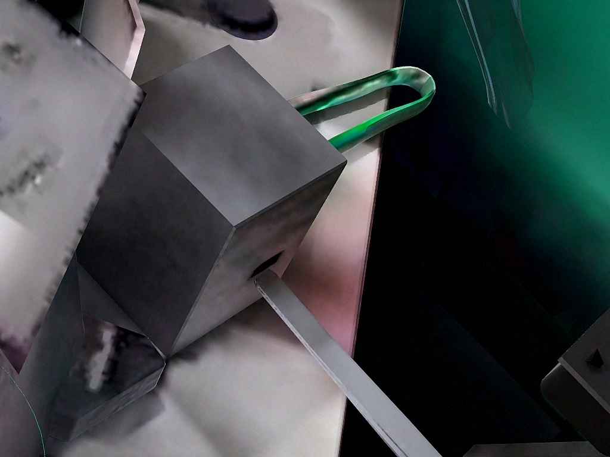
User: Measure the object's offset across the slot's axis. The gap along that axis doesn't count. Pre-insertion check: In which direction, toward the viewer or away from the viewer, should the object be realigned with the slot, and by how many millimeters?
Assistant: Toward the viewer, 2.2 mm
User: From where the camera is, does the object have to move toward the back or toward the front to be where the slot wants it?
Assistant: front
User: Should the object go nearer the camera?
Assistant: Yes
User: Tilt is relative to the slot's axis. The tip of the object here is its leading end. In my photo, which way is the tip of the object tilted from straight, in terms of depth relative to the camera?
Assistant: Toward the camera
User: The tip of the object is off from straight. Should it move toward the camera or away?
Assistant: away
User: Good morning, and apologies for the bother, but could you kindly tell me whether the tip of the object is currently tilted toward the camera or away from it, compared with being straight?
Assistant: Toward
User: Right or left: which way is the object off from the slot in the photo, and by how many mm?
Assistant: Left, 3.1 mm
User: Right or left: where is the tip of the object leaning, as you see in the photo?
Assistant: right
